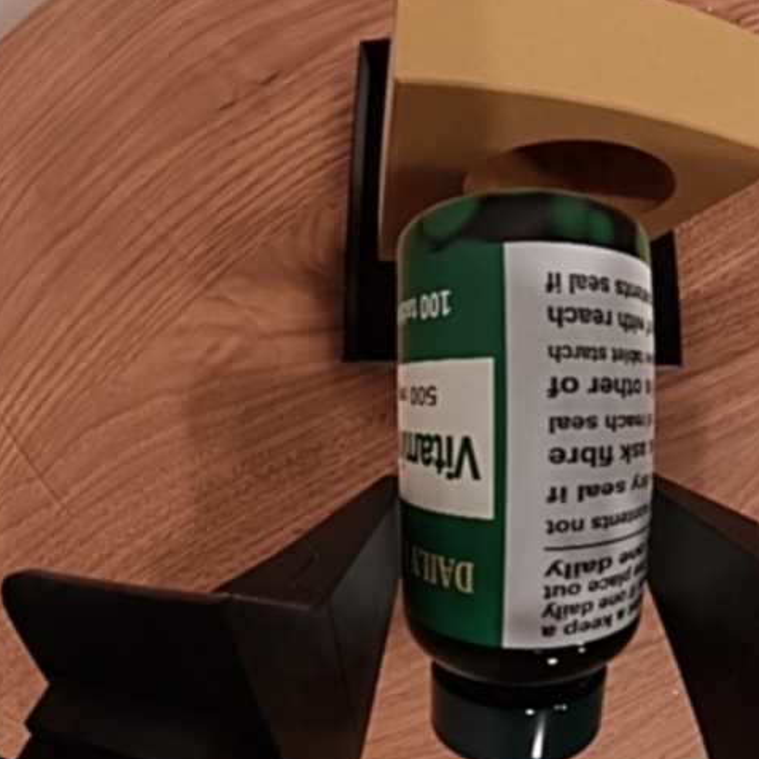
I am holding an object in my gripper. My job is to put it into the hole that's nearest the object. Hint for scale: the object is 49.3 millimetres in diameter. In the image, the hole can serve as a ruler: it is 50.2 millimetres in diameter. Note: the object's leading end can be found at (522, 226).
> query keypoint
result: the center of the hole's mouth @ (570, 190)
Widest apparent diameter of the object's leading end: 227 px
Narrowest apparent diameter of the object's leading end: 73 px
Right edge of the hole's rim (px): (674, 191)
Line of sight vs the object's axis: 72°
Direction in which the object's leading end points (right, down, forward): [-0.01, -1.00, -0.06]

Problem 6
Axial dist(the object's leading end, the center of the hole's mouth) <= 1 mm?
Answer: No
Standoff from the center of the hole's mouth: 14.7 mm
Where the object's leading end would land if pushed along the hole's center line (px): (518, 161)
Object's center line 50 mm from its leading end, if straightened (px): (526, 479)

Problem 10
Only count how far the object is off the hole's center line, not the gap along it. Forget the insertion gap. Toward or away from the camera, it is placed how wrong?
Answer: Too much toward the camera

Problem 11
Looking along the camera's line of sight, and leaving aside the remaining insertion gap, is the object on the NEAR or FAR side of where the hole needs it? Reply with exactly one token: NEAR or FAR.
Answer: NEAR

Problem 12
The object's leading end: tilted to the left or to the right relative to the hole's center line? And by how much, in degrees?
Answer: 0°

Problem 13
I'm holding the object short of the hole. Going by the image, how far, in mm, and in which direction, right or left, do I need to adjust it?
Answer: 10.8 mm, right

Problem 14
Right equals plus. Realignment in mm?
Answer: 10.8 mm
